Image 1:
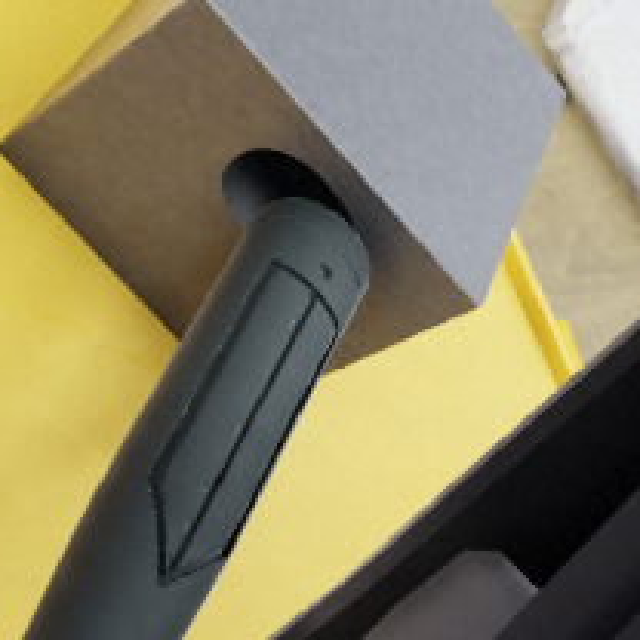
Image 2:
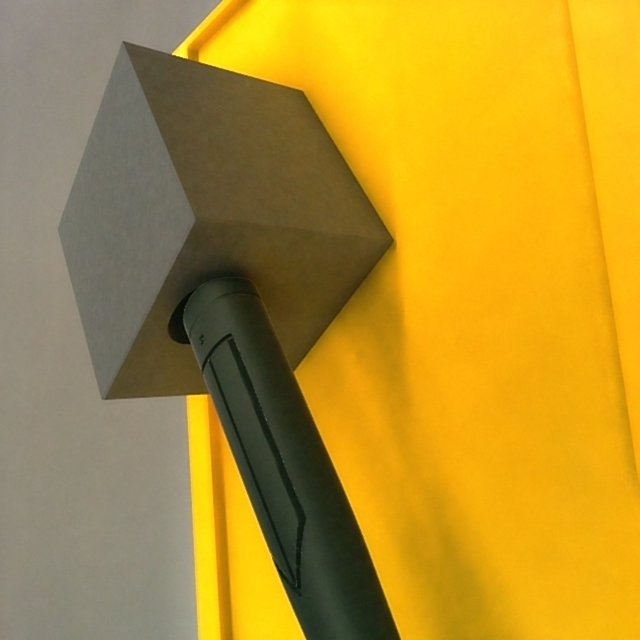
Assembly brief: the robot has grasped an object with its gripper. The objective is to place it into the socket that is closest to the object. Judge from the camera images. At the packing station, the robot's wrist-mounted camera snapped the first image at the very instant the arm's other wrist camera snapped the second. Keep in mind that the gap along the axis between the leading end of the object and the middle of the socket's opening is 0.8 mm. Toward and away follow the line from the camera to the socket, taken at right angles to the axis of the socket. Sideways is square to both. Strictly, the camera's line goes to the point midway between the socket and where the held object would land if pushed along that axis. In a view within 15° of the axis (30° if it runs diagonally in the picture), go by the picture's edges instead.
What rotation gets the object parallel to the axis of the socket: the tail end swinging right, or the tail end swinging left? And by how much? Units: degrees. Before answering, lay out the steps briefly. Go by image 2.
Leading end at (217, 299)
50 mm back along its center line: (304, 517)
If it were straight, that would be at (305, 518)
The difference has a component of 0.4 px left
At about 5.87 px/mm, that's 0.4 / 5.87 = 0.1 mm
Its tail end leans asin(0.1 / 50) = 0° that way
=> 0°
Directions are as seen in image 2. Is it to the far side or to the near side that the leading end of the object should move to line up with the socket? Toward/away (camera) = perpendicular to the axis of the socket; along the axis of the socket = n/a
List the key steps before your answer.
Image 2: leading end at (217, 299), socket at (209, 314)
Image 1: leading end at (316, 241), socket at (287, 210)
Let g be the gap along the axis, d the offset away from image 2's camera, and s the offset to the right in image 2
s ≈ 2.8 mm
In image 2 it looks -2.3 mm out along the axis: 0.82 g + 0.57 d - 0.01 s = -2.3
In image 1 it looks 5.7 mm across the axis (right is positive): -0.97 d + 0.25 s = 5.7
Solving: g = 0.8 mm, d = -5.2 mm
=> far side
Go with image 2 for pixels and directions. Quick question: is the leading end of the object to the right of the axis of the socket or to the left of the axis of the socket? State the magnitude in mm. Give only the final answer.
2.8 mm right
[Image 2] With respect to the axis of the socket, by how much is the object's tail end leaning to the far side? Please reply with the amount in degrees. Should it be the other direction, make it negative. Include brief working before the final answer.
If it were straight, the object would be seen about 54° from end-on
It's seen about 54° from end-on
Its tail end leans 54 - 54 = 0°
=> 0
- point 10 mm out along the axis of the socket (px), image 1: (261, 254)
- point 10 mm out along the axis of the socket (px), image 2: (223, 350)
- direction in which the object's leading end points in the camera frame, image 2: [-0.38, -0.77, 0.52]
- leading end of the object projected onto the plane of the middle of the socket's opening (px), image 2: (216, 296)
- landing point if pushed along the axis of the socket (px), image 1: (318, 238)
